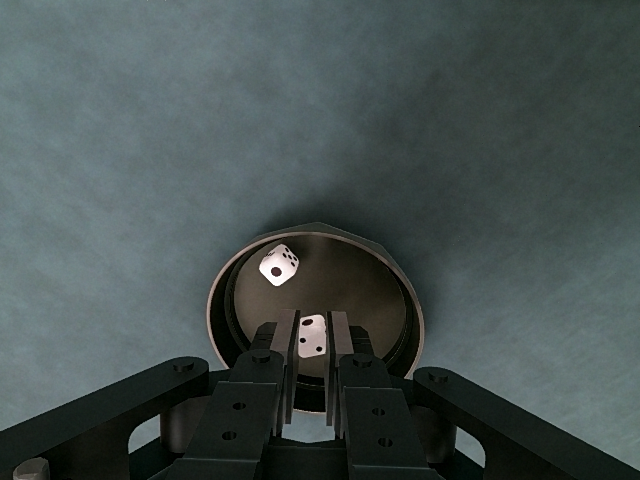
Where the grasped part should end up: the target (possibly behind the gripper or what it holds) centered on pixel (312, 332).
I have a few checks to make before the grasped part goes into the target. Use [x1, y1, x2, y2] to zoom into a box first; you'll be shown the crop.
[190, 90, 570, 470]
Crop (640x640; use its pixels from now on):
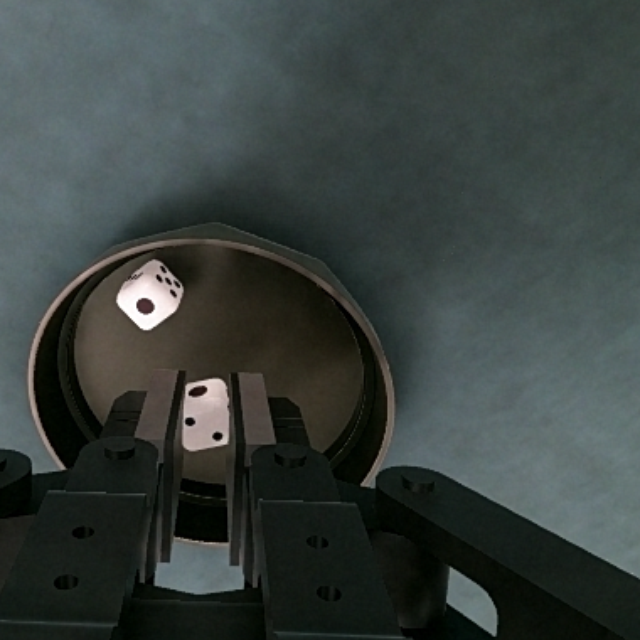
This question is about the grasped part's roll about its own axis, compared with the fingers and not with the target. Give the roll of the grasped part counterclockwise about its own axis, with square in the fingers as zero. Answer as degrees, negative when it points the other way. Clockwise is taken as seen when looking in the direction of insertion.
16
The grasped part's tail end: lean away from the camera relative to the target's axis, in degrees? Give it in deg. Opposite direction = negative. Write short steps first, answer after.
If it were straight, the grasped part would be seen about 36° from end-on
It's seen about 32° from end-on
Its tail end leans 36 - 32 = 4° toward the camera, so its leading end points away from the camera
=> -4
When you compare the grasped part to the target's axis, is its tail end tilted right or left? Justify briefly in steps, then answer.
Leading end at (204, 399)
10 mm back along its center line: (203, 426)
If it were straight, that would be at (197, 428)
The difference has a component of 5.4 px right
At about 4.95 px/mm, that's 5.4 / 4.95 = 1.1 mm
Its tail end leans asin(1.1 / 10) = 6° that way, so its leading end points left
=> Right
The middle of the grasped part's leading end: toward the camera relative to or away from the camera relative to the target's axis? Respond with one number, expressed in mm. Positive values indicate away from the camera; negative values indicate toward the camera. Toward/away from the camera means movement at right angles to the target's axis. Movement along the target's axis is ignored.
-5.8
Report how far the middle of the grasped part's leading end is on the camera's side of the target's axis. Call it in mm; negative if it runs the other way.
5.8
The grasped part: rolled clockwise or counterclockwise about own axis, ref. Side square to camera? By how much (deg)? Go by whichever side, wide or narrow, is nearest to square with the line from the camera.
Counterclockwise, 15°
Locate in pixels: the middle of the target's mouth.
(205, 408)
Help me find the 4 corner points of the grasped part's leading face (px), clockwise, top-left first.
(174, 383), (223, 373), (234, 415), (186, 425)
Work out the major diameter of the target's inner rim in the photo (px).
358 px
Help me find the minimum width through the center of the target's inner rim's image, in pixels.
293 px
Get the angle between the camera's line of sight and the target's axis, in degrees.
37°
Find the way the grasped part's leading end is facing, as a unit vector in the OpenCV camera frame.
[0.00, -0.35, 0.94]
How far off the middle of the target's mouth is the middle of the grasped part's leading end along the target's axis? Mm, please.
5.0 mm
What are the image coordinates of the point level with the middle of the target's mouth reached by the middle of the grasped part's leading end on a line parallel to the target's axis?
(208, 386)
